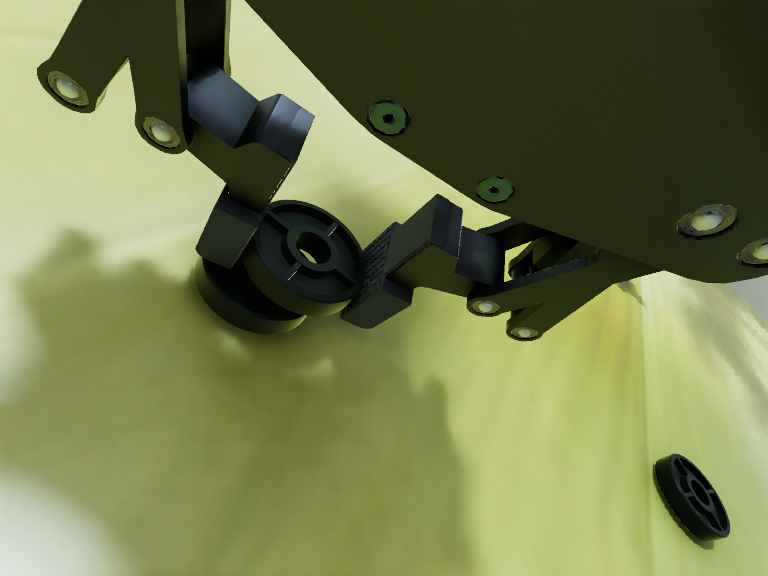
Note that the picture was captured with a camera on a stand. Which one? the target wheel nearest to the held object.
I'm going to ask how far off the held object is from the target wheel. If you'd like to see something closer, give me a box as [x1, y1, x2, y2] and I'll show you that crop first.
[80, 150, 380, 450]
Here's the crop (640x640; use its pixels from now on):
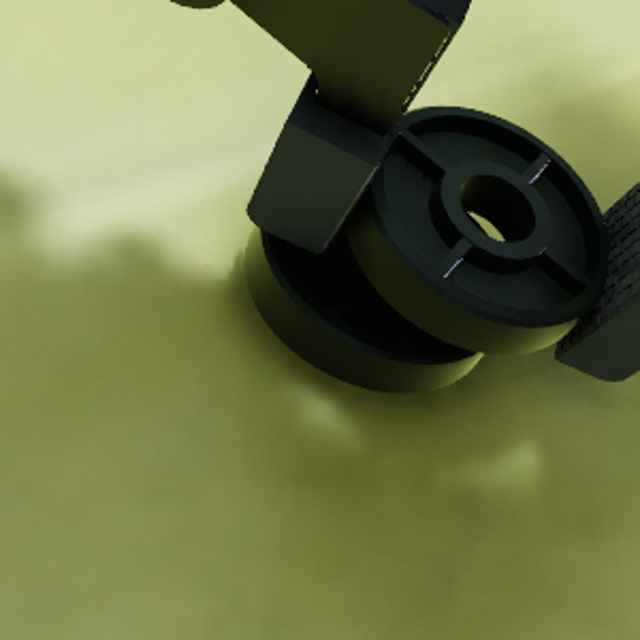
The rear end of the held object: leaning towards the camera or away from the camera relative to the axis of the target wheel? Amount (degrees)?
Towards, 5°
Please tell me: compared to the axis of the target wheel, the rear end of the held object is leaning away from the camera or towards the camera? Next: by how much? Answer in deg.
Towards, 5°
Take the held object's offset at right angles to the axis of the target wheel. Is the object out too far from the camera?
Yes
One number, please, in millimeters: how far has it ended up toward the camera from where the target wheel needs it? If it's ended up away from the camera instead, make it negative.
-1.7 mm
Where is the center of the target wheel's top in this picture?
[396, 253]
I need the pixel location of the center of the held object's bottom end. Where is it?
[471, 243]
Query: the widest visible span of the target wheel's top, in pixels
271 px
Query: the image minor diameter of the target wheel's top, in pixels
178 px
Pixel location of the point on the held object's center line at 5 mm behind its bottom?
[493, 214]
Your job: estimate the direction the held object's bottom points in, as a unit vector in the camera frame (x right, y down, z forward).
[-0.55, 0.53, 0.64]
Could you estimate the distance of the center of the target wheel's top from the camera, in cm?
10.1 cm
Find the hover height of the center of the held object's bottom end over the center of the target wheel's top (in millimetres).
5.3 mm
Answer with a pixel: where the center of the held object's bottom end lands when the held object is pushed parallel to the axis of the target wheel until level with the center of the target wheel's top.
[449, 274]
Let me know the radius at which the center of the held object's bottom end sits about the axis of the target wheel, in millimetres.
5.9 mm
